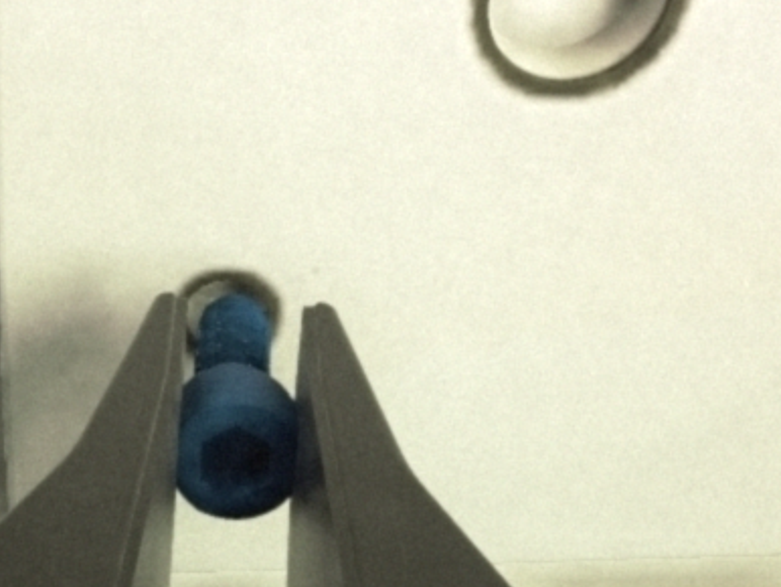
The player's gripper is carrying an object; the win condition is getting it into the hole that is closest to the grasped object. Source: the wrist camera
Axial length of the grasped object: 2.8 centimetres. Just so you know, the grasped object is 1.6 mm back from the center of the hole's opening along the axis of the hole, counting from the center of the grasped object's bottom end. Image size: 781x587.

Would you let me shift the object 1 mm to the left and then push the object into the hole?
No. Swing the object's tail end 3.8 degrees to the right and 10.7 degrees further from the camera, pivoting on its leading end. Then make that move, and slide it straight in.

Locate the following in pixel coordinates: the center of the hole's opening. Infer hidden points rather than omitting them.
(226, 317)

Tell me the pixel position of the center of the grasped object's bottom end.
(234, 328)

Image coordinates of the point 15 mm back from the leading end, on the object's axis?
(234, 396)

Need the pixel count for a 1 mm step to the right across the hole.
9.2

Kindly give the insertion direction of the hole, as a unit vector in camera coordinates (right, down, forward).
[-0.11, -0.60, 0.79]

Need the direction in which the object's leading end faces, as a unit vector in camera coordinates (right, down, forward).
[-0.02, -0.46, 0.89]

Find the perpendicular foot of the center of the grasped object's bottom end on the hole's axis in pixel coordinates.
(227, 325)

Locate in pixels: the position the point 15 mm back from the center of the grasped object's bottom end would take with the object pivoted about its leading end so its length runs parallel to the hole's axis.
(248, 417)

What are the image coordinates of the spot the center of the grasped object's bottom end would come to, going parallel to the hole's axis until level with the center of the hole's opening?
(233, 319)
